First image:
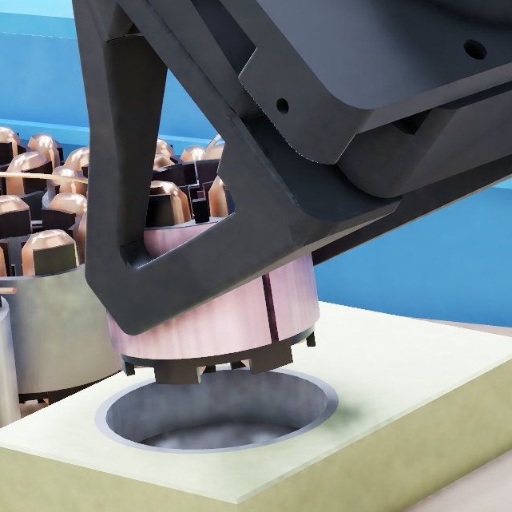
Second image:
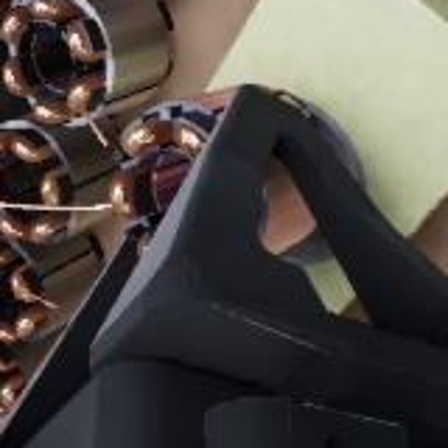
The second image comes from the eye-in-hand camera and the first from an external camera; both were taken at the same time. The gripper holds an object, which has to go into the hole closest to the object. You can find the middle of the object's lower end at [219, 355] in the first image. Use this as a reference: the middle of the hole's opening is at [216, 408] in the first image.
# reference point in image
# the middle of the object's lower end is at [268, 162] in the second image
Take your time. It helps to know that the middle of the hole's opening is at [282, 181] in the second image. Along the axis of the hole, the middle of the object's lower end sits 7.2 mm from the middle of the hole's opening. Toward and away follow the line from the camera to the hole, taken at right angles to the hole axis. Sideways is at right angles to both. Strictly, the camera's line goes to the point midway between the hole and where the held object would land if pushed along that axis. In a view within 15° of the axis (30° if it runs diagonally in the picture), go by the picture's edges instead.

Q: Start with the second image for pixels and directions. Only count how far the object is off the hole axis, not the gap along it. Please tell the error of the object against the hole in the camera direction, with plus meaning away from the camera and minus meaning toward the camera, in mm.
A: -5 mm
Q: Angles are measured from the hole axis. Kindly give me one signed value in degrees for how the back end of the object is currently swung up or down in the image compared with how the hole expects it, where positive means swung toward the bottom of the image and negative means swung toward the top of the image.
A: -6°
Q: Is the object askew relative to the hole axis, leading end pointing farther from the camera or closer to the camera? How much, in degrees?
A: 1 degree closer
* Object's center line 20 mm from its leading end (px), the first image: [203, 246]
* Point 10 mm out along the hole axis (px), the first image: [211, 354]
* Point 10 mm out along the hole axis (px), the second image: [261, 196]
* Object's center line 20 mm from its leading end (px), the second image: [214, 184]
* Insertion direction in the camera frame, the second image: [0.58, -0.24, 0.78]
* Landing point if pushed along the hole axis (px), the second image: [284, 153]
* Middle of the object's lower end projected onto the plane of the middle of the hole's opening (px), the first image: [223, 393]
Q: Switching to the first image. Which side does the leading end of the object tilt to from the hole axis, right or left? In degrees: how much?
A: 4 degrees right
